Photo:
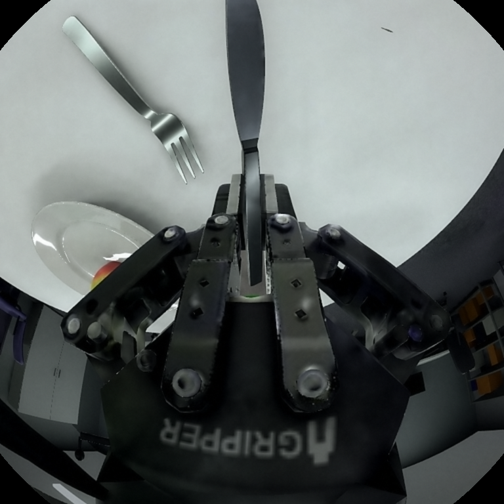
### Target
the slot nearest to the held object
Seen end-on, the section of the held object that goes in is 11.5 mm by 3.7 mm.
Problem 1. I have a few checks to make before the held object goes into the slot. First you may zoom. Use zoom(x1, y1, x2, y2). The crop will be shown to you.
zoom(200, 230, 300, 330)
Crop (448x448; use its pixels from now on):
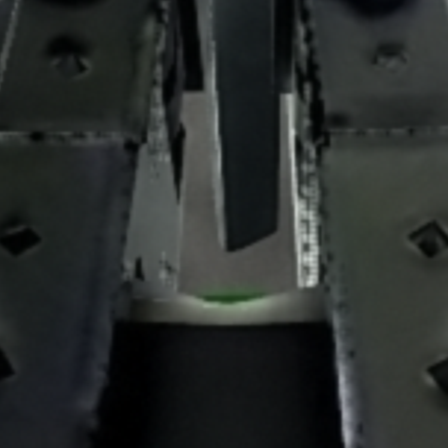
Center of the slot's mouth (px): [232, 306]
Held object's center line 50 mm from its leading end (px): [239, 37]
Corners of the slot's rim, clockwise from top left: [201, 296], [262, 295], [263, 316], [201, 317]
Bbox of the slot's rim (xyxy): [201, 295, 263, 317]
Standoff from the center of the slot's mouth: 28 mm
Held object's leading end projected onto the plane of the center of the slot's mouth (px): [250, 307]
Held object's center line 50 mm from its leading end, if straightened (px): [244, 57]
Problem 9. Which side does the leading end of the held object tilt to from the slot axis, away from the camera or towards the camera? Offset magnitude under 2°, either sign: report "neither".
Towards
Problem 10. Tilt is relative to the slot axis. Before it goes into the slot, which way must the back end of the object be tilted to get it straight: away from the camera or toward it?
The back end must be tilted 5° toward the camera.
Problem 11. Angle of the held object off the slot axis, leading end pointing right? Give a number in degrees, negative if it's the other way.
+1
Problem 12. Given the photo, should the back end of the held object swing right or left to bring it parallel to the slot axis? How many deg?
Right, 1°
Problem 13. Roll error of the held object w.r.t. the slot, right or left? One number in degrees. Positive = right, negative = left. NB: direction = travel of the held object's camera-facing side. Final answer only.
+26
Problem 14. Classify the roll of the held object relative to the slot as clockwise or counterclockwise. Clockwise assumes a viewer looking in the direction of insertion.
Counterclockwise
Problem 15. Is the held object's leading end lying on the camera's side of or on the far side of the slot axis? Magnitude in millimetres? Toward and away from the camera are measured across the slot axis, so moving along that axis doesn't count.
0 mm
